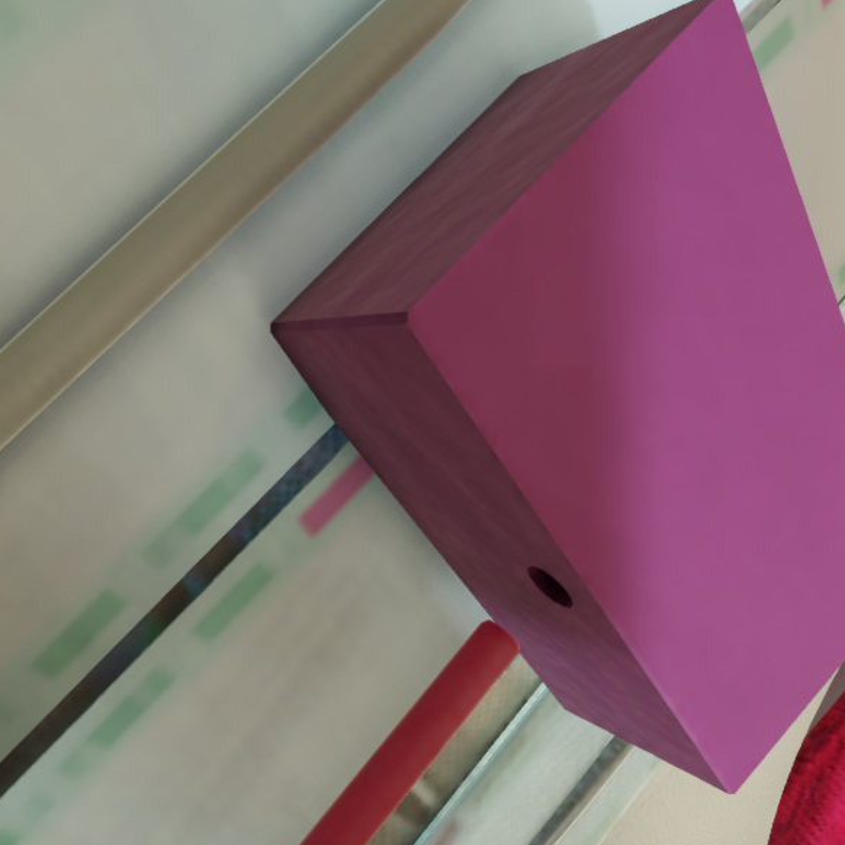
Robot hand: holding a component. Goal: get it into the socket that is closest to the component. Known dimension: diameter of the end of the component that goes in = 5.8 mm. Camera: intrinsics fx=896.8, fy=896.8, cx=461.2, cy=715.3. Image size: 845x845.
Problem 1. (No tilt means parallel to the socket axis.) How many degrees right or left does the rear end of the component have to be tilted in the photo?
3° left.
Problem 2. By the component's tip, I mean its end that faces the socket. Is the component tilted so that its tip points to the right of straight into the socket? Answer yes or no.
no
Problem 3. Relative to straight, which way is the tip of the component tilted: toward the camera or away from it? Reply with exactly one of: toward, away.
toward
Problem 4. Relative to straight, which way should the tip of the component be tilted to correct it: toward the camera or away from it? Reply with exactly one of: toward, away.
away
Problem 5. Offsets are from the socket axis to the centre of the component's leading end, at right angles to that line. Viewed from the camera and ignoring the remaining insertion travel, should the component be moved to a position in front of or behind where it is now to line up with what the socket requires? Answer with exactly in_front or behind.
in_front
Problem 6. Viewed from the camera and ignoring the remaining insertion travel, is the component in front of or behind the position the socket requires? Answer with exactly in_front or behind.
behind
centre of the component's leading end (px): [504, 632]
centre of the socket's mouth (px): [549, 586]
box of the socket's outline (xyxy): [527, 565, 572, 607]
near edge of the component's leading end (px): [506, 630]
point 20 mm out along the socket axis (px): [426, 724]
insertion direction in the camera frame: [0.66, -0.74, 0.13]
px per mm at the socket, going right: 9.3
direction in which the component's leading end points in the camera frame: [0.63, -0.78, 0.00]
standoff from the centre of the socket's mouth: 6.4 mm
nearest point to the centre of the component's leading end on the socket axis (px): [511, 629]
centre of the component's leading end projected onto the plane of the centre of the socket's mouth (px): [541, 591]
